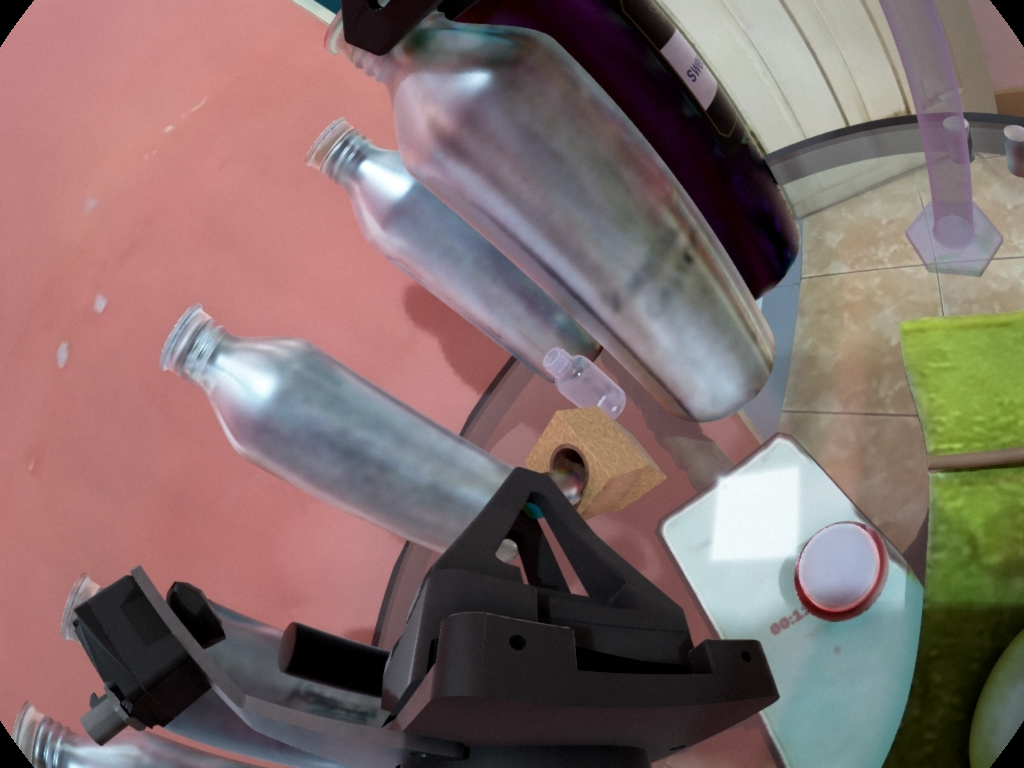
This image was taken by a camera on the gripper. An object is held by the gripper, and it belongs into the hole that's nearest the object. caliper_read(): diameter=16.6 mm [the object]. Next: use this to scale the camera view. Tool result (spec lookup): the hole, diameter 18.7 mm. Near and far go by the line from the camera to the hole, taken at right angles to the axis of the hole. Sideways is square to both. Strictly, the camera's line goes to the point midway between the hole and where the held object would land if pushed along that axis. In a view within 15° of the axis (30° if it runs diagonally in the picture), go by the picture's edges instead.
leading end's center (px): x=566, y=486
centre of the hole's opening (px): x=568, y=469
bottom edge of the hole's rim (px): x=574, y=491
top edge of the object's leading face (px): x=560, y=467
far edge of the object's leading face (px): x=551, y=490
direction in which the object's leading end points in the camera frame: [0.67, -0.02, 0.74]
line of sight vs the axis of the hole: 43.7°
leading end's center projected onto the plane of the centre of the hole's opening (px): x=571, y=485
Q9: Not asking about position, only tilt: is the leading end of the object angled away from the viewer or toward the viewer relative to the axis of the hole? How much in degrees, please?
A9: 7.5° away
